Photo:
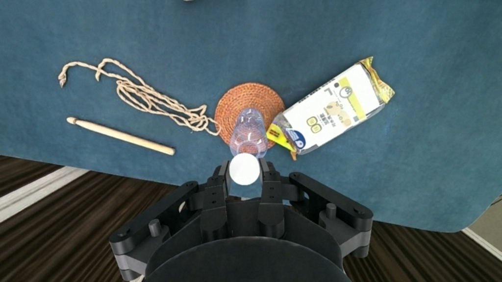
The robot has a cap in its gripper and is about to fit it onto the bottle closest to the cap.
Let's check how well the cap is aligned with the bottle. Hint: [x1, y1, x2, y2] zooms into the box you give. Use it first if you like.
[200, 120, 300, 220]
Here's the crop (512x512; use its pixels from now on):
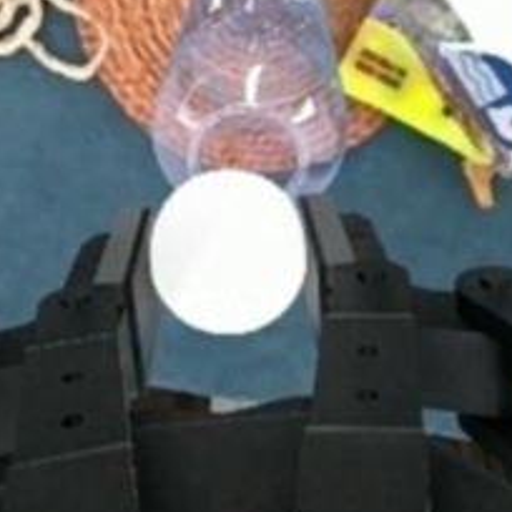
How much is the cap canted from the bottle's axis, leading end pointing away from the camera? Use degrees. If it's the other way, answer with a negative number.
16.2
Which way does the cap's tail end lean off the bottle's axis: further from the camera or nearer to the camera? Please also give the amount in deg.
16.2 degrees nearer
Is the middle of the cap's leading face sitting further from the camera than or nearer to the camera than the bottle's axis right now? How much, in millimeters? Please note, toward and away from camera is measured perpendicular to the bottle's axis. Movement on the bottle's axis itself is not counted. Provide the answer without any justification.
0.9 mm further
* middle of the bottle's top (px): [247, 160]
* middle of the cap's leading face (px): [228, 244]
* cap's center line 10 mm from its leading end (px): [228, 257]
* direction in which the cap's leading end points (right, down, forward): [-0.03, -0.10, 0.99]
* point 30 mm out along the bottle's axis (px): [243, 218]
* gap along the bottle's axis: 39.5 mm
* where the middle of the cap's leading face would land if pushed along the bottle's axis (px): [237, 162]
